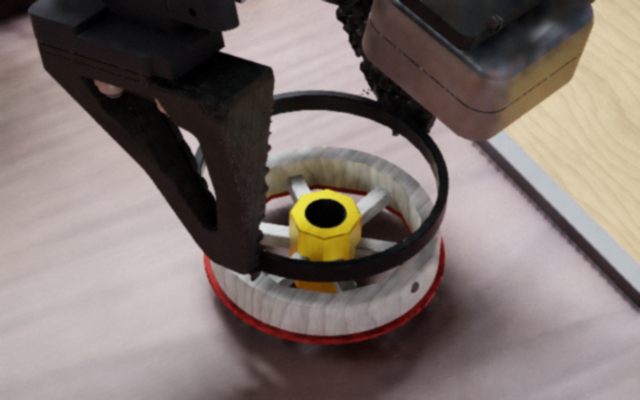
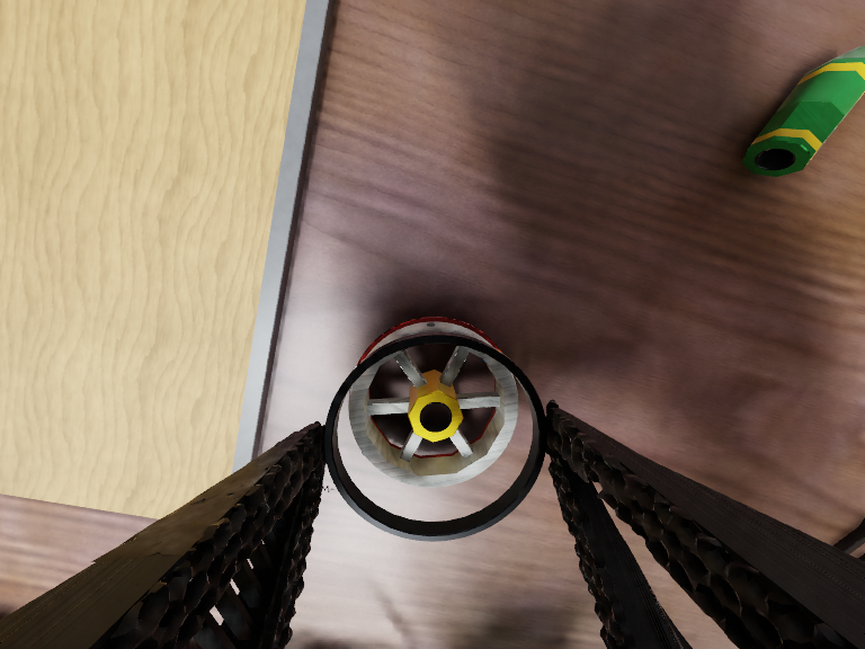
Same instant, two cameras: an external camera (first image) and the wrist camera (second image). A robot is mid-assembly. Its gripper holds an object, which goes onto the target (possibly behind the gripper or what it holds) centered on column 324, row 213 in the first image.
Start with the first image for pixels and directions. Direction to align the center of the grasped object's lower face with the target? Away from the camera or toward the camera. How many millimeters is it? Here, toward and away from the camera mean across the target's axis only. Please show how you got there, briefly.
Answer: The first image: leading end at [319, 190], target at [324, 213]
The second image: leading end at [436, 434], target at [436, 417]
Let g be the gap along the axis, d the offset away from the first image's camera, and s the offset to the right in the first image
s ≈ -1.7 mm
In the first image it looks 6.3 mm out along the axis: 0.71 g + 0.71 d = 6.3
In the second image it looks -0.7 mm across the axis (right is positive): -0.82 d - 0.57 s = -0.7
Solving: g = 6.8 mm, d = 2.0 mm
Answer: Toward, 2.0 mm
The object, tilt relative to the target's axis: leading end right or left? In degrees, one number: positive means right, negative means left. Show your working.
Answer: Leading end at [319, 190]
10 mm back along its center line: [320, 164]
If it were straight, that would be at [320, 164]
The difference has a component of 0.6 px right
At about 3.59 px/mm, that's 0.6 / 3.59 = 0.2 mm
Its tail end leans asin(0.2 / 10) = 1° that way, so its leading end points left
Answer: -1
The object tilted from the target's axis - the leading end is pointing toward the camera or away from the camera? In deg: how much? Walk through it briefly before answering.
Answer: Leading end at [319, 190]
10 mm back along its center line: [320, 164]
If it were straight, that would be at [320, 164]
The difference has a component of 0.1 px away from the camera
At about 2.48 px/mm, that's 0.1 / 2.48 = 0.0 mm
Its tail end leans asin(0.0 / 10) = 0° that way
Answer: 0 deg
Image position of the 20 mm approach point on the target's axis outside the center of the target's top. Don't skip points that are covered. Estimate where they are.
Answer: [326, 161]
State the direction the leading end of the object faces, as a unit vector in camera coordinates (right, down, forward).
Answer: [-0.04, 0.72, 0.70]
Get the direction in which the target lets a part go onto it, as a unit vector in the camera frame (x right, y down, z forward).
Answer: [-0.02, 0.71, 0.70]
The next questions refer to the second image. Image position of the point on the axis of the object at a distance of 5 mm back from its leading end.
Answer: [437, 443]
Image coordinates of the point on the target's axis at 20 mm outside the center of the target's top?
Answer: [440, 450]
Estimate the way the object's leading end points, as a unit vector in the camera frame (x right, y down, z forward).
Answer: [-0.04, -0.16, 0.99]
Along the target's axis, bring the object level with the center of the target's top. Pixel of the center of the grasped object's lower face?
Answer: [435, 424]
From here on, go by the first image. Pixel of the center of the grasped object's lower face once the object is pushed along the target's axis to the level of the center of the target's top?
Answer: [319, 207]
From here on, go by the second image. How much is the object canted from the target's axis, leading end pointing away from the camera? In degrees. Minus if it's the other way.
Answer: 1
